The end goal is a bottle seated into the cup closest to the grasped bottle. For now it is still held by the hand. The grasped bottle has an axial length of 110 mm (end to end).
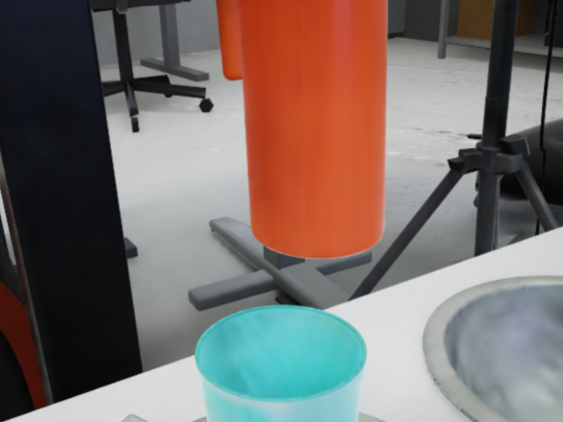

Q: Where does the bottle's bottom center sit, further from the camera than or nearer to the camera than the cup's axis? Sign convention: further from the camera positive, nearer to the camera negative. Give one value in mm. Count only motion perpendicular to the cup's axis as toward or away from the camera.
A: 2.8
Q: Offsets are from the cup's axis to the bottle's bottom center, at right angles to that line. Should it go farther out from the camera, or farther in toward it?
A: Farther in toward the camera, 2.8 mm.
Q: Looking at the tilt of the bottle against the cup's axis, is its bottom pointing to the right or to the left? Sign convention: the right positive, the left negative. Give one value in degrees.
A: -1.3
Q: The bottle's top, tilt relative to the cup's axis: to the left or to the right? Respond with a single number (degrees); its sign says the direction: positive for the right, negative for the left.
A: 1.3
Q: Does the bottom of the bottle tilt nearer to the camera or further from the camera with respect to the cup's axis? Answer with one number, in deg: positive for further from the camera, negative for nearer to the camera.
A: 1.3
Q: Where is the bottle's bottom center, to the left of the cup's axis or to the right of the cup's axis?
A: right
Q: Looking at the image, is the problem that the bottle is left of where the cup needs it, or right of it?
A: It's right of it.
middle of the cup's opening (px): (280, 347)
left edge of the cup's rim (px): (199, 347)
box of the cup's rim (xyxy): [199, 306, 362, 398]
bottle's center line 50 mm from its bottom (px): (321, 36)
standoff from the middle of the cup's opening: 34.4 mm
